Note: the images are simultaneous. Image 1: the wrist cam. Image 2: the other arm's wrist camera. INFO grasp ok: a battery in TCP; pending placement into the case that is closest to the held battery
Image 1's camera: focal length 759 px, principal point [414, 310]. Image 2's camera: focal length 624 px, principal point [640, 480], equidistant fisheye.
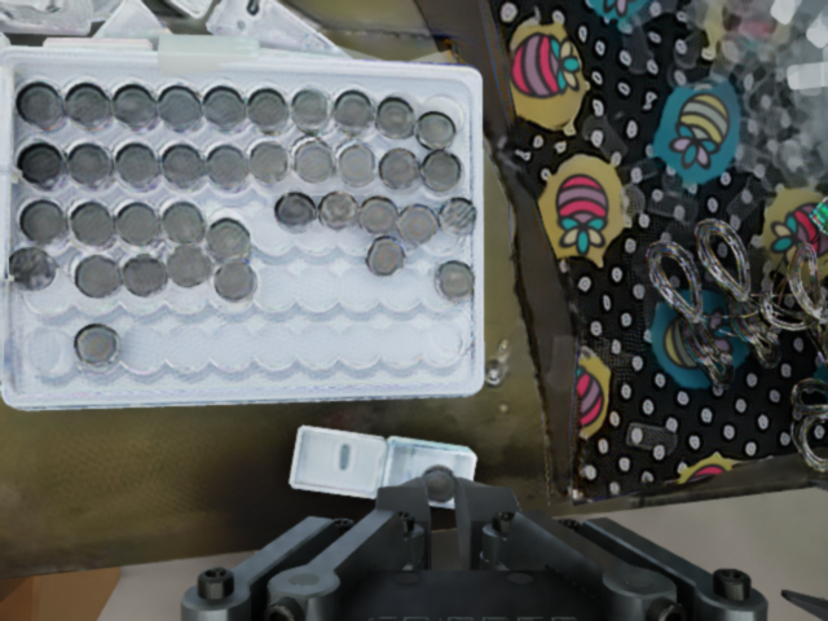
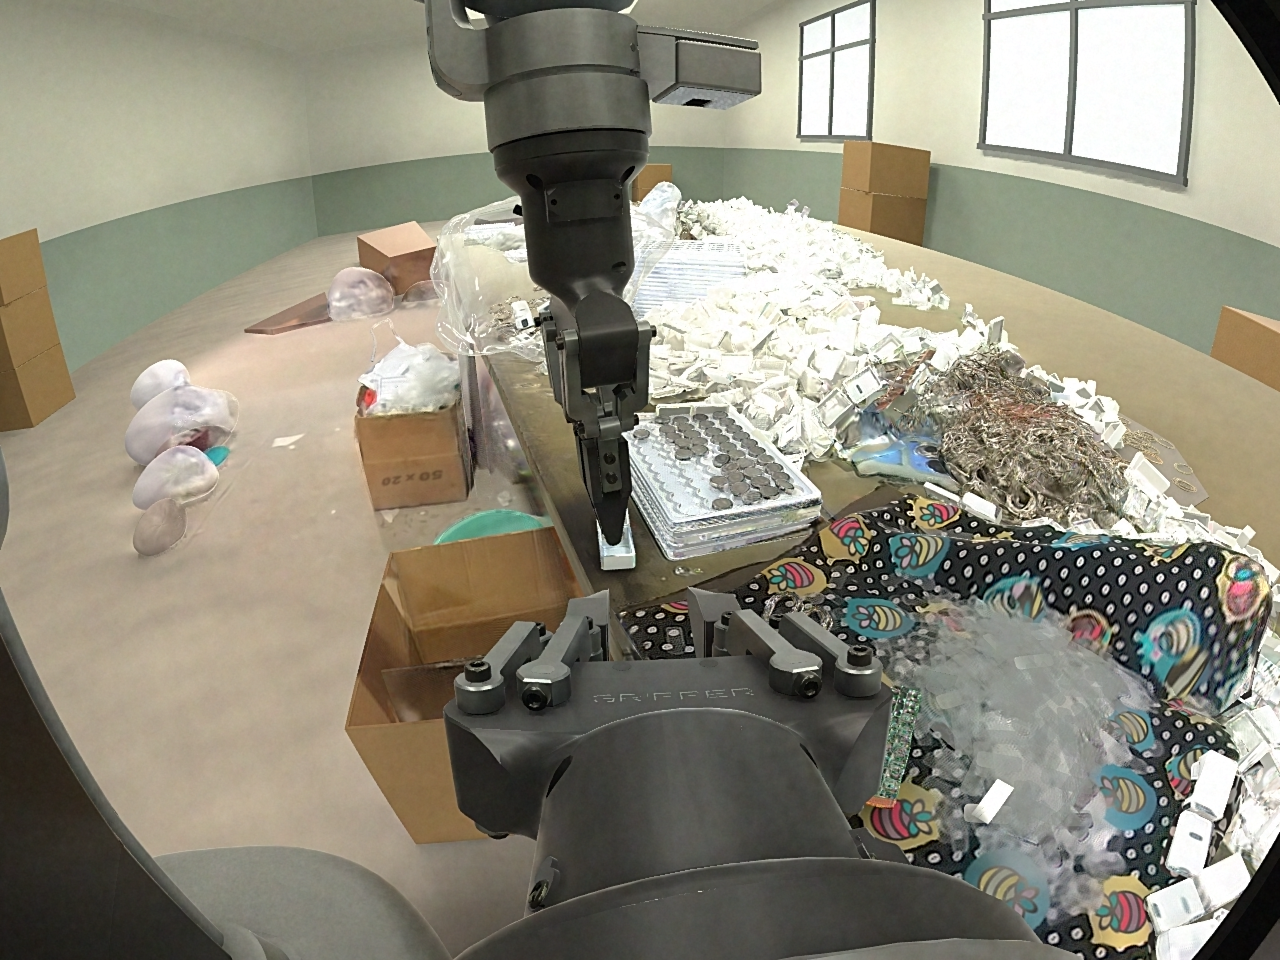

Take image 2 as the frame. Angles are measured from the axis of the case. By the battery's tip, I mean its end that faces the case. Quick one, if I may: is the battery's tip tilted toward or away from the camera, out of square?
Toward

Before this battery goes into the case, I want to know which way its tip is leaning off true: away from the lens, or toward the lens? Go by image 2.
Toward the lens

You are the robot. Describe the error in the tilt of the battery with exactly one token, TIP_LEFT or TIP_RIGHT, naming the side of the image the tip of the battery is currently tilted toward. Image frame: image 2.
TIP_RIGHT

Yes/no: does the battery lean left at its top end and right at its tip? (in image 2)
yes

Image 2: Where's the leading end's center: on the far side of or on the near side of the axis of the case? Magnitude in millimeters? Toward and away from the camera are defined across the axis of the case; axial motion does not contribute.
2.3 mm to the near side

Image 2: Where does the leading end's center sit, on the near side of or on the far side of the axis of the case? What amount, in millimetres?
2.3 mm to the near side
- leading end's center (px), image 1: [438, 482]
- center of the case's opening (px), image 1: [429, 475]
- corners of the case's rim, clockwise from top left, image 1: [394, 444], [473, 456], [464, 506], [385, 495]
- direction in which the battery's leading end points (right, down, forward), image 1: [-0.02, -0.09, 1.00]
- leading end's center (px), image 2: [614, 539]
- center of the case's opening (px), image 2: [616, 541]
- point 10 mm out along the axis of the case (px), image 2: [615, 525]
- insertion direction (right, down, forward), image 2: [0.00, 0.86, 0.50]
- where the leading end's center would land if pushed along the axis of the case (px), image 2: [614, 543]
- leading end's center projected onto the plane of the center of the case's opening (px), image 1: [436, 480]

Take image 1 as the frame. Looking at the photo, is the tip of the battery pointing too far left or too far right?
It's pointing too far right.

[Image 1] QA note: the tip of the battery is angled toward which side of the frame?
Right

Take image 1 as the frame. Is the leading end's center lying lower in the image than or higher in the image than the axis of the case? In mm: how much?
1.4 mm lower
